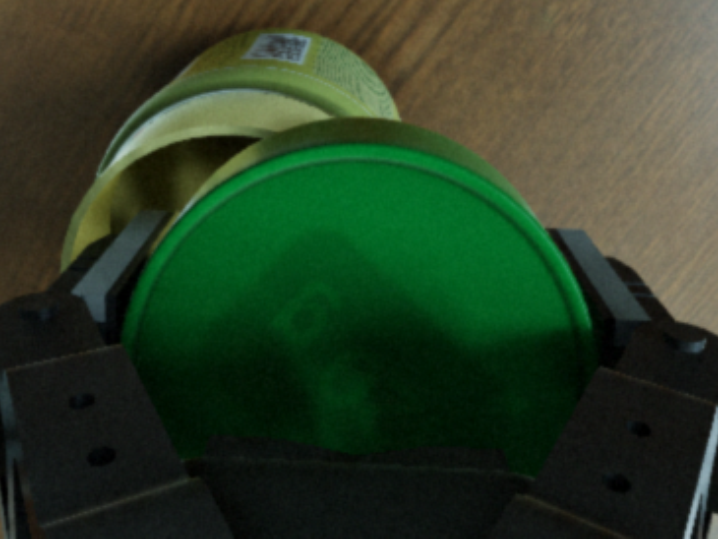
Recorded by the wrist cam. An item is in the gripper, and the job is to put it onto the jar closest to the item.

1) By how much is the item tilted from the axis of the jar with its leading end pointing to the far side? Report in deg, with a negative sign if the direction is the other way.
10.4
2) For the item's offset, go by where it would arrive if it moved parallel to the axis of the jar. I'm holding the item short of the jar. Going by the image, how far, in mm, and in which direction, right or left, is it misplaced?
21.8 mm, right
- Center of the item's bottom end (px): (357, 320)
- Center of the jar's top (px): (233, 291)
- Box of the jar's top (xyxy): [59, 127, 405, 438]
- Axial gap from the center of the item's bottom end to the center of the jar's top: 7.3 mm
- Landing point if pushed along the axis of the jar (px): (358, 297)
